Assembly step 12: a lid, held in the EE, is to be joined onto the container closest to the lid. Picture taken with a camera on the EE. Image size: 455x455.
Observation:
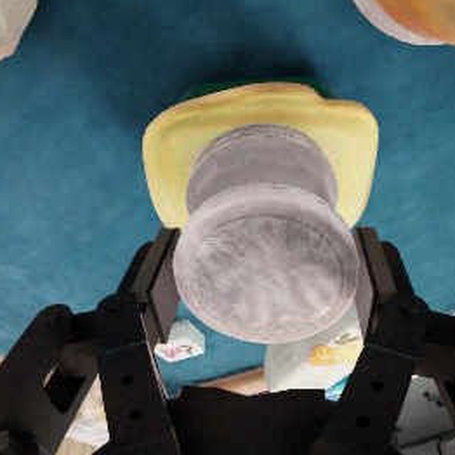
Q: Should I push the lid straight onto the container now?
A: Not yet. Tilt the lid's tail end 5 deg to the right and 14 deg away from the viewer, pivoting on its leading end. Then guide it straight on.
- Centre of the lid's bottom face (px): x=266, y=264
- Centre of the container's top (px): x=264, y=216
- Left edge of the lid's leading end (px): x=180, y=266
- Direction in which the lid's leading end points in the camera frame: [0.03, -0.54, 0.84]
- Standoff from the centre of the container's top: 24.5 mm
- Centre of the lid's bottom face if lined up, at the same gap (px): x=268, y=265
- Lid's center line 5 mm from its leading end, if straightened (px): x=267, y=275
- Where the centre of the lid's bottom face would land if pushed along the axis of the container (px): x=262, y=215
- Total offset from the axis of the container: 1.0 mm
